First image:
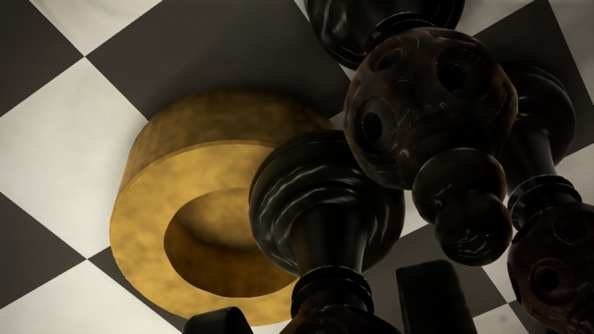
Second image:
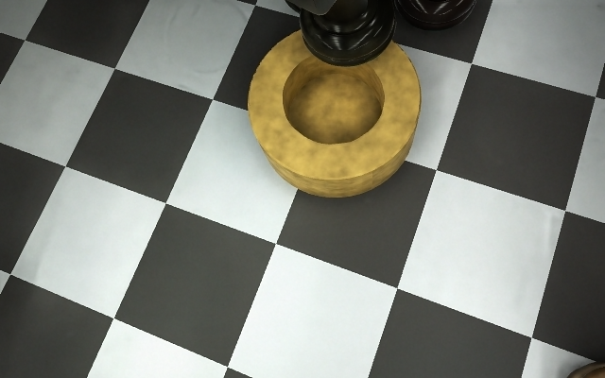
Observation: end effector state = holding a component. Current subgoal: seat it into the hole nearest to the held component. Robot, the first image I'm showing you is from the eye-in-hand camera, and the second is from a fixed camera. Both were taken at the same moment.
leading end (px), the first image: (326, 195)
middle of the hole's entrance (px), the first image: (240, 246)
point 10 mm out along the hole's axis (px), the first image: (238, 284)
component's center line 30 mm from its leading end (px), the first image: (335, 315)
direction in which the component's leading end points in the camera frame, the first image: [0.00, -0.53, 0.85]
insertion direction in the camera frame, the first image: [-0.05, -0.61, 0.79]
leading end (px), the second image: (348, 27)
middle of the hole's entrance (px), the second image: (332, 96)
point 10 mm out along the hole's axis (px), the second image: (330, 80)
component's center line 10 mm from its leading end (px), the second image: (344, 6)
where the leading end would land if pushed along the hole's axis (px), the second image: (349, 31)
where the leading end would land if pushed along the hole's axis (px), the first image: (325, 188)
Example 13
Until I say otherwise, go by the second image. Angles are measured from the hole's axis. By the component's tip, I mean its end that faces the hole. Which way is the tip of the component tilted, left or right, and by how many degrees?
Right, 5 degrees
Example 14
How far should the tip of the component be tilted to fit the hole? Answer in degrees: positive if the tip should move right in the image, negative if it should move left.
-5°
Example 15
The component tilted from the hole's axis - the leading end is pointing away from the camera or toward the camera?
toward
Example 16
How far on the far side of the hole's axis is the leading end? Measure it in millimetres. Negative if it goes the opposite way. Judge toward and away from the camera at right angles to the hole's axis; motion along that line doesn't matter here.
+21
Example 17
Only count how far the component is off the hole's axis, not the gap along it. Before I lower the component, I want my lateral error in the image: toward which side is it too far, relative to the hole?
The right.
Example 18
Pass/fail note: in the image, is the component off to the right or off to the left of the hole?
Off to the right
